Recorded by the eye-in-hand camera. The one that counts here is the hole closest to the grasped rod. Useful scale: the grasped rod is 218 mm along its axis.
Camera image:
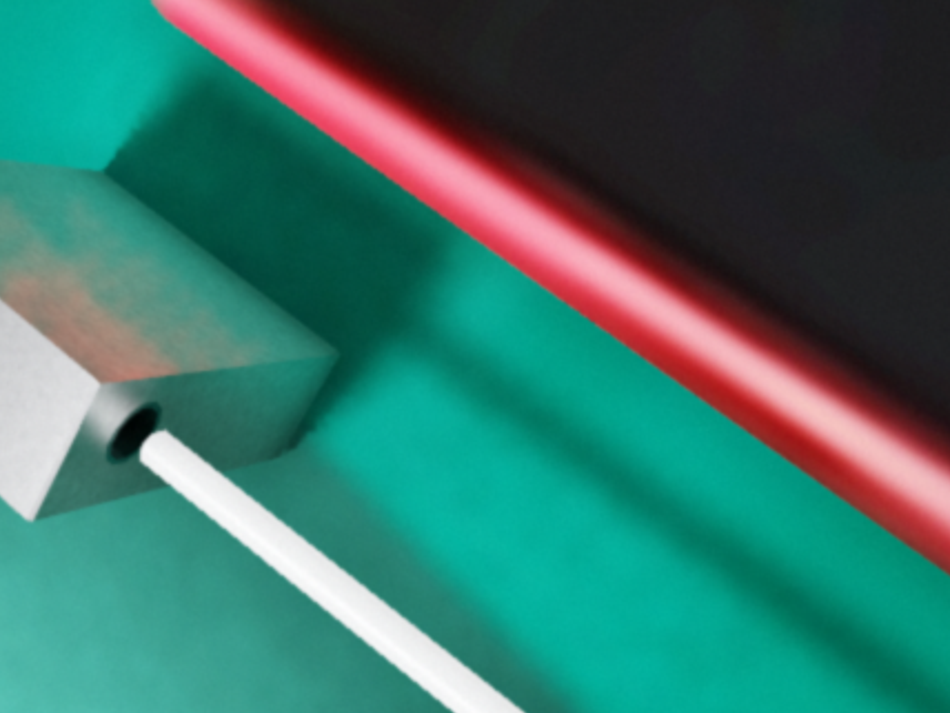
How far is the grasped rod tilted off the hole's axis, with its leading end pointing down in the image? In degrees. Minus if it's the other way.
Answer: 1
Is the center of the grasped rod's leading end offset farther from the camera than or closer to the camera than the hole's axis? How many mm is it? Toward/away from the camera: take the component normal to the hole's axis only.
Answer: 2.5 mm farther
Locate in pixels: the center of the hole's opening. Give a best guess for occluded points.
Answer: (134, 433)
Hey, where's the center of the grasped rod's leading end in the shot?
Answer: (150, 443)
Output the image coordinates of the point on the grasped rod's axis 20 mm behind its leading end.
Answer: (276, 544)
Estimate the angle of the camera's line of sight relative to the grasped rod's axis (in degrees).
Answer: 67
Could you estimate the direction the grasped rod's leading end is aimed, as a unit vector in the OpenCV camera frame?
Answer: [-0.75, -0.59, 0.29]
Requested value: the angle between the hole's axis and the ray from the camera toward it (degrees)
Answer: 65
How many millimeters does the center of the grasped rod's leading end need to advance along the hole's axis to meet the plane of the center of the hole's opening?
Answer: 1.3 mm
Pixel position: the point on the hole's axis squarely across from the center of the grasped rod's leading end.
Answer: (141, 440)
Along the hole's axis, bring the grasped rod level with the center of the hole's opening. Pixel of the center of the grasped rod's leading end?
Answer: (142, 437)
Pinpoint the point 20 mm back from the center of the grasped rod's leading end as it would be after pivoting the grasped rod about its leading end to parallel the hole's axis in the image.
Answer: (273, 547)
